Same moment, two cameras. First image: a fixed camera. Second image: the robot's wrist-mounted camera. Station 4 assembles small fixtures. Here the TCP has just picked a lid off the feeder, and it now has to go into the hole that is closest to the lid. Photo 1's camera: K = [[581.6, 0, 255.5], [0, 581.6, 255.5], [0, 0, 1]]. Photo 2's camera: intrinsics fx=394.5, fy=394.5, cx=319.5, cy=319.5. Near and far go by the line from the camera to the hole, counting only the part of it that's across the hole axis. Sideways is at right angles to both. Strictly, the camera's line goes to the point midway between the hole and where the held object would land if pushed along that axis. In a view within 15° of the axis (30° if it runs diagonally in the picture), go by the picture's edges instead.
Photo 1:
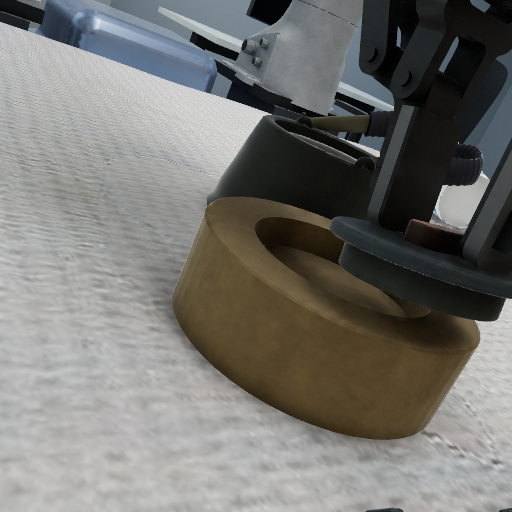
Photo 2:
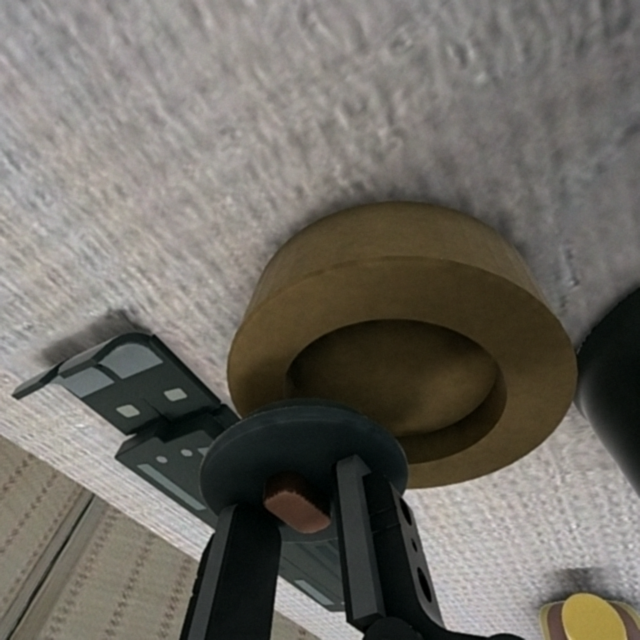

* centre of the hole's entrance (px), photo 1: (343, 262)
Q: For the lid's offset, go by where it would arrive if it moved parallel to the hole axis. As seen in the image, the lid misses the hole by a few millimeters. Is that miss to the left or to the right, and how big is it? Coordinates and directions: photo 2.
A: To the left, 25 mm
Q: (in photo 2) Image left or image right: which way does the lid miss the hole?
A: Image left
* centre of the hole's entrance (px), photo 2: (390, 404)
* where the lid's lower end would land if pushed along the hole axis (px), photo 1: (401, 312)
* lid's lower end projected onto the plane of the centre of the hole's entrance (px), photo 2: (308, 429)
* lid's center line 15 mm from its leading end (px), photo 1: (433, 241)
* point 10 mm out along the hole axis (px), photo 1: (356, 237)
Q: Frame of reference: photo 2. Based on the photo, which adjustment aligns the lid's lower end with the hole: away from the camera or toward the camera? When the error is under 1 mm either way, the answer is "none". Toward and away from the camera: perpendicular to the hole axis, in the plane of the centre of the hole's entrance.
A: toward
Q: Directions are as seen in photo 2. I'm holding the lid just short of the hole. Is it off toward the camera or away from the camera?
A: It's off away from the camera.
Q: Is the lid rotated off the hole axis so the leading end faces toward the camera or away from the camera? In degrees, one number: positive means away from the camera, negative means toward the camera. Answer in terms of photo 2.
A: 5
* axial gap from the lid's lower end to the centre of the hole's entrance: 9 mm
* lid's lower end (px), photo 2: (304, 453)
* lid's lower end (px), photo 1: (415, 288)
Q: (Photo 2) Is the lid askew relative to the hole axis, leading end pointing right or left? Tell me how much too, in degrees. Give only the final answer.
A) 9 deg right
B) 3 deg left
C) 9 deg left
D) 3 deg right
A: C
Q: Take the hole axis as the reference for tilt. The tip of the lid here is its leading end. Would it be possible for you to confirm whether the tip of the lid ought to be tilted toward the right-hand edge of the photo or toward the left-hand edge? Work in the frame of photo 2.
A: It ought to be tilted toward the right-hand edge.
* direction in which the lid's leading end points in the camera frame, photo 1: [-0.29, 0.93, 0.20]
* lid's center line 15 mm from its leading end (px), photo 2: (305, 496)
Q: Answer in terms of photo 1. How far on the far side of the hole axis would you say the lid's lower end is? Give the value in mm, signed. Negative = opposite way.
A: -19
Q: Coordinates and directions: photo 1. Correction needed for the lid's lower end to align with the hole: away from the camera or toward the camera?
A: away
